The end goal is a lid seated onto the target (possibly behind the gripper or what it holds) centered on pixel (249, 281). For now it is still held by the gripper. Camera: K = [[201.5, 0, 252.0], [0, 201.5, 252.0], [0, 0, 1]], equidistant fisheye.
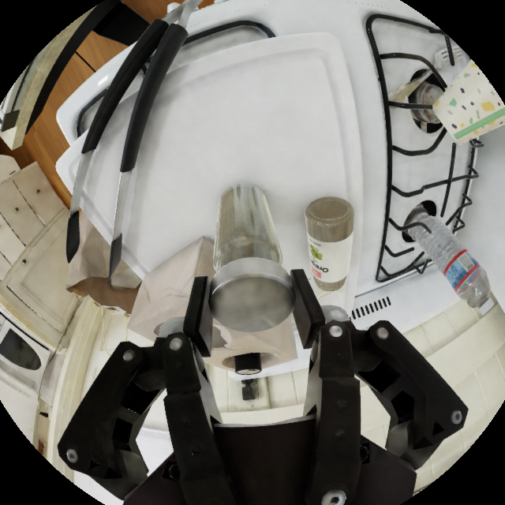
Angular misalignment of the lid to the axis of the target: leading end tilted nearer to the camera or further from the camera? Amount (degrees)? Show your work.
If it were straight, the lid would be seen about 53° from end-on
It's seen about 44° from end-on
Its tail end leans 53 - 44 = 9° nearer to the camera, so its leading end points further from the camera
Answer: 9° further
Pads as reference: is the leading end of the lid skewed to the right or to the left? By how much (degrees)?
0°
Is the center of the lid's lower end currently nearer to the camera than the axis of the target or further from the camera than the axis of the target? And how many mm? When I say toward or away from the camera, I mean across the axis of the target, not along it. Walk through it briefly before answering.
Leading end at (251, 290), target at (249, 281)
Gap along the axis ≈ 6.5 mm
Pushed straight on, it lands at (250, 281)
Its miss has a component of 0.2 px further from the camera
Scale that way ≈ 1.12 px/mm
Offset = 0.2 / 1.12 = 0.2 mm
Answer: 0.2 mm further
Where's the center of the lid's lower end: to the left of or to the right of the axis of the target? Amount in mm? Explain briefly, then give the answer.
Leading end at (251, 290), target at (249, 281)
Gap along the axis ≈ 6.5 mm
Pushed straight on, it lands at (250, 281)
Its miss has a component of 0.3 px to the right
Scale that way ≈ 1.77 px/mm
Offset = 0.3 / 1.77 = 0.2 mm
Answer: 0.2 mm right
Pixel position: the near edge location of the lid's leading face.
(247, 256)
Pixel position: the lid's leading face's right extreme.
(291, 286)
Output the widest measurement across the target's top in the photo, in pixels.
68
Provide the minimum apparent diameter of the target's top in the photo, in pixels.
44
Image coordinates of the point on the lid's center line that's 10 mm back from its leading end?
(252, 304)
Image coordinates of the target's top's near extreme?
(247, 256)
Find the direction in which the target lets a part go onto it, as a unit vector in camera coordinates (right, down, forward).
[-0.08, -0.67, 0.74]
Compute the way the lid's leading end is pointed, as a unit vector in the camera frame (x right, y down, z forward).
[-0.07, -0.54, 0.84]
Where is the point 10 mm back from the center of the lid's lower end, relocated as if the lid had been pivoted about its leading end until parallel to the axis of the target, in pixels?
(252, 306)
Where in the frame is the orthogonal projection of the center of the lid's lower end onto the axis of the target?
(250, 290)
